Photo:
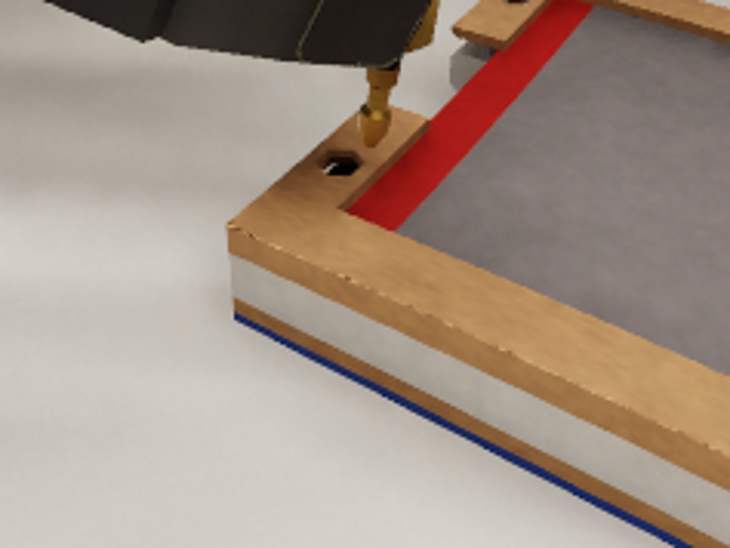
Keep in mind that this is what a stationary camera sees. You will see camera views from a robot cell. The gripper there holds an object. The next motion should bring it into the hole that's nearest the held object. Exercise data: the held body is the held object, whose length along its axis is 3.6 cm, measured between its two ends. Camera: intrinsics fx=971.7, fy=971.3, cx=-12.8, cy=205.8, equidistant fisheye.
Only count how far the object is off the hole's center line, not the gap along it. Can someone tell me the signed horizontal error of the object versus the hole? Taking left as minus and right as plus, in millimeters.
+5.8 mm
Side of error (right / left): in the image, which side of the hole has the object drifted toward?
Right
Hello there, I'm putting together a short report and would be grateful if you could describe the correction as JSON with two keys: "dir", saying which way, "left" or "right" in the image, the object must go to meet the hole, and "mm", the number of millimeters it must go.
{"dir": "left", "mm": 5.8}
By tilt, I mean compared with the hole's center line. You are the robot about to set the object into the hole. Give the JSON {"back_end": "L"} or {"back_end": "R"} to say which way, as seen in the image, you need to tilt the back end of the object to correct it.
{"back_end": "L"}
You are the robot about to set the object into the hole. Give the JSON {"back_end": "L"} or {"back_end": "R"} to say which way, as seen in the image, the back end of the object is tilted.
{"back_end": "R"}
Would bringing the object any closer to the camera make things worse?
Yes
